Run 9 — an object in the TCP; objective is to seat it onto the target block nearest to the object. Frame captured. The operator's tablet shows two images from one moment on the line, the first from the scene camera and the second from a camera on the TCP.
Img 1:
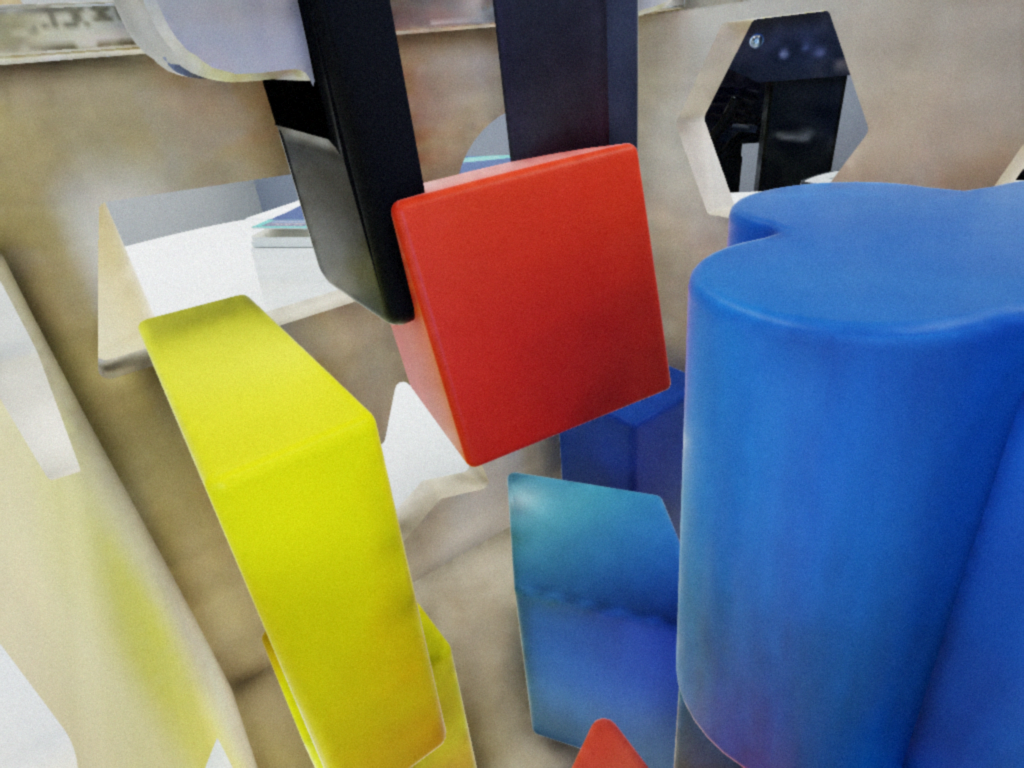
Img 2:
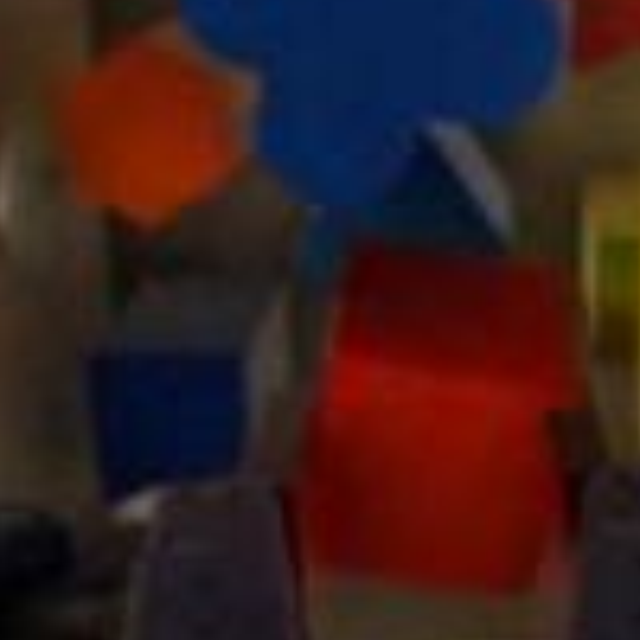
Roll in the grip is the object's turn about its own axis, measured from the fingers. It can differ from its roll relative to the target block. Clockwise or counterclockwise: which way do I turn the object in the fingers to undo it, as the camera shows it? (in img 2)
counterclockwise
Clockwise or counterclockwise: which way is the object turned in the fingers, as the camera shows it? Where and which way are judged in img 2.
clockwise
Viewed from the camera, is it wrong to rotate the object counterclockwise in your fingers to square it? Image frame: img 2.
No
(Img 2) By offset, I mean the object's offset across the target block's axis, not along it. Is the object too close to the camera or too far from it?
Too far
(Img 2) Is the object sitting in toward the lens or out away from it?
out
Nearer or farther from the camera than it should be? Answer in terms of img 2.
farther
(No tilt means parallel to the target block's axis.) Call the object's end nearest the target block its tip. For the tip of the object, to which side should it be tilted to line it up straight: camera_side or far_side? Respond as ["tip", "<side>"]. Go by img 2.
["tip", "far_side"]
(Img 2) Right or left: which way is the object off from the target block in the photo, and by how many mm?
Right, 7.5 mm
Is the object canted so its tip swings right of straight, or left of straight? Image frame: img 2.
Left
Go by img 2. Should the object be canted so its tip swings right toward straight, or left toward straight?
Right
